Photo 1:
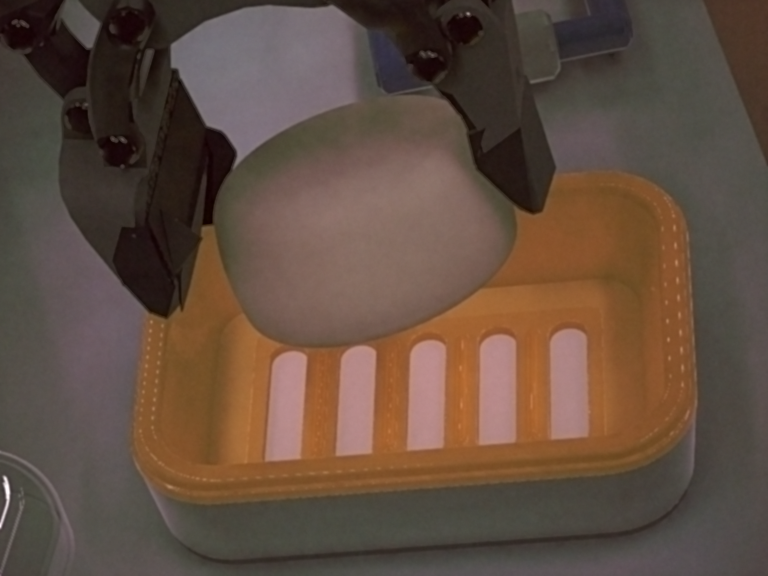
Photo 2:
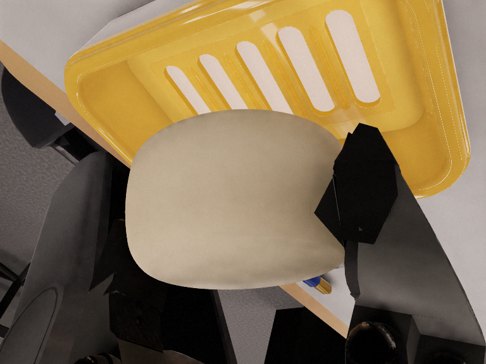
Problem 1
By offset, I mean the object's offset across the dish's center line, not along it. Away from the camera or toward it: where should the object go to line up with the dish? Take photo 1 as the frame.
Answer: Away from it
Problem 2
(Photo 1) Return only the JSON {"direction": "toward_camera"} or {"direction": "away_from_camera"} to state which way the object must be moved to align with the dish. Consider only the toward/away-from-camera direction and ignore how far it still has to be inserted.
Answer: {"direction": "away_from_camera"}
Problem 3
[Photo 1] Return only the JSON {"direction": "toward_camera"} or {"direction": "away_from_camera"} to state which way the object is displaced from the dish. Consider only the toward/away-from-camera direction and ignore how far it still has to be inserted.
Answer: {"direction": "toward_camera"}
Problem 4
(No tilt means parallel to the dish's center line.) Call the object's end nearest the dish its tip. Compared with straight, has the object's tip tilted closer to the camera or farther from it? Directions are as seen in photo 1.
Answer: Closer to the camera.
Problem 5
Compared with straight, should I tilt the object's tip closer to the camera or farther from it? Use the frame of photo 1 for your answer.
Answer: Farther from the camera.
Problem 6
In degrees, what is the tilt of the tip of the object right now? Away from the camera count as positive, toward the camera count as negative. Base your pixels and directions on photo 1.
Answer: -19°
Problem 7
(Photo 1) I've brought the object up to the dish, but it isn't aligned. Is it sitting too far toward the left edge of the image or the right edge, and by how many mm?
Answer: The left edge, 3.8 mm
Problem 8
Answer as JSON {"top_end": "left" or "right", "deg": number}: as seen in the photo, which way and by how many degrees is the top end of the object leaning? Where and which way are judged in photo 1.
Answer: {"top_end": "left", "deg": 7}
